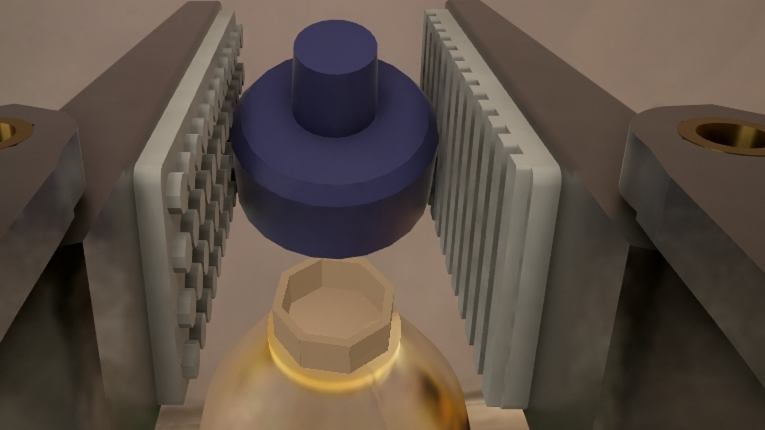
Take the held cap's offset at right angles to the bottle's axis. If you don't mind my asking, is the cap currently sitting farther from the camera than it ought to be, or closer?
closer
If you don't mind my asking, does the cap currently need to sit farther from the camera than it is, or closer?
farther
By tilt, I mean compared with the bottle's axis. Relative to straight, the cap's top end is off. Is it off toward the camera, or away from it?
toward
